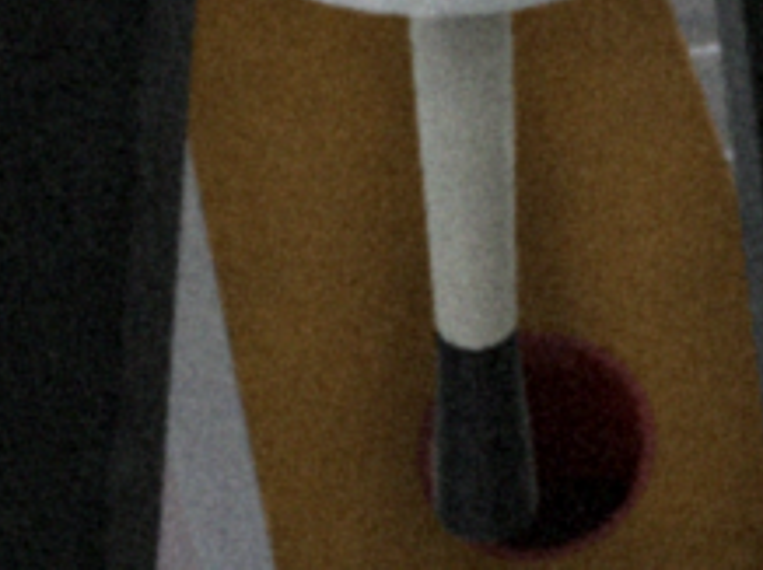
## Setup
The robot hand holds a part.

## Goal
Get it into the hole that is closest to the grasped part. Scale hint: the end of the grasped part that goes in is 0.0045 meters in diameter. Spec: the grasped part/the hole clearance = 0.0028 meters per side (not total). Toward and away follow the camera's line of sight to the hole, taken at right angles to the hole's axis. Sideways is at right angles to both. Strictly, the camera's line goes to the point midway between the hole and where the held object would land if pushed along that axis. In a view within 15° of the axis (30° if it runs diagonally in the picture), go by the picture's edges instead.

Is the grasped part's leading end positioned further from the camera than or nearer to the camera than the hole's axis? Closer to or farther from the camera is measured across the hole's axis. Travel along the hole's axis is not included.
Nearer
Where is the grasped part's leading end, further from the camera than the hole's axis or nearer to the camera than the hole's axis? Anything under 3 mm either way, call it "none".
Nearer
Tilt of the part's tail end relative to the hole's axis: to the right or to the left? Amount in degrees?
15 deg right
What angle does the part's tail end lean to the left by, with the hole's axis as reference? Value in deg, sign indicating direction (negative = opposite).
-15
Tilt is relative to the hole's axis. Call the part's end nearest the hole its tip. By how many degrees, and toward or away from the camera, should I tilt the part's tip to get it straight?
23 degrees, away from the camera.
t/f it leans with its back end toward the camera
false
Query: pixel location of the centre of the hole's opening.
(535, 443)
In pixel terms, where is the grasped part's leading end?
(486, 509)
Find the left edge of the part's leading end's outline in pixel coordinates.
(436, 520)
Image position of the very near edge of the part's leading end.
(505, 542)
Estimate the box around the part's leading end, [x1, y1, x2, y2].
[434, 475, 537, 545]
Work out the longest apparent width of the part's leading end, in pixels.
103
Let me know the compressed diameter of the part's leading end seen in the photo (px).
70
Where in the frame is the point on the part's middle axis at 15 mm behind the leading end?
(471, 230)
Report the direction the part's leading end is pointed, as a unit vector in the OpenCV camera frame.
[0.04, 0.91, 0.42]
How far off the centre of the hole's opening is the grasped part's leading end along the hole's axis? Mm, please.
6 mm
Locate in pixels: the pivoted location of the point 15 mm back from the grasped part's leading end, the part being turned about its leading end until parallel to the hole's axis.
(420, 362)
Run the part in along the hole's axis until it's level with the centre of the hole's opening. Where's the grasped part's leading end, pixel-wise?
(507, 557)
